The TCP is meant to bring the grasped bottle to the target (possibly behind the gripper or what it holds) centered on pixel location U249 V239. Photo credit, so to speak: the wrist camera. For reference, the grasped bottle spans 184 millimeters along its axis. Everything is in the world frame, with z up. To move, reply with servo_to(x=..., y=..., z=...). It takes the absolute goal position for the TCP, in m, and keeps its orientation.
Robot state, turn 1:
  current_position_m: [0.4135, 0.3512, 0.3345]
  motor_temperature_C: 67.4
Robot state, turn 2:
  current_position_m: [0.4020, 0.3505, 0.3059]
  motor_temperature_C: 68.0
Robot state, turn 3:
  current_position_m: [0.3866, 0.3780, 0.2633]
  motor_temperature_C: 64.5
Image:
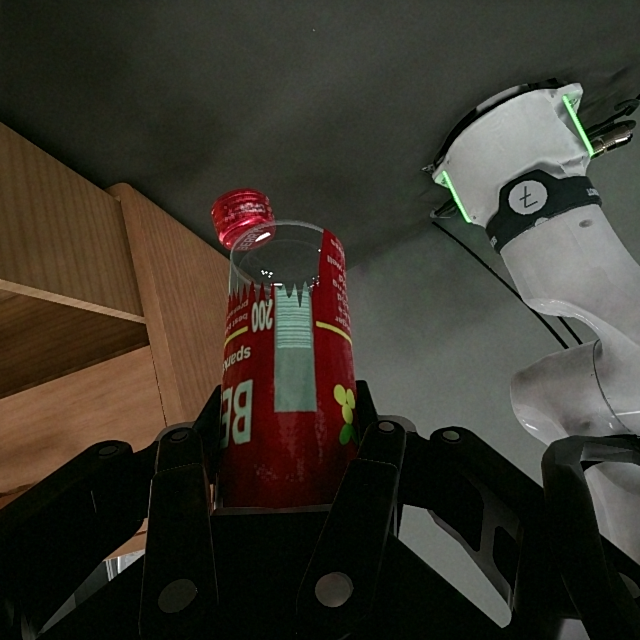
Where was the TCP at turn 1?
[0.4135, 0.3512, 0.3345]
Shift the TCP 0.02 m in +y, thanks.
servo_to(x=0.3866, y=0.3980, z=0.2633)
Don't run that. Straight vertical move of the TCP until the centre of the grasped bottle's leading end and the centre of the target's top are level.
servo_to(x=0.3866, y=0.3780, z=0.2532)
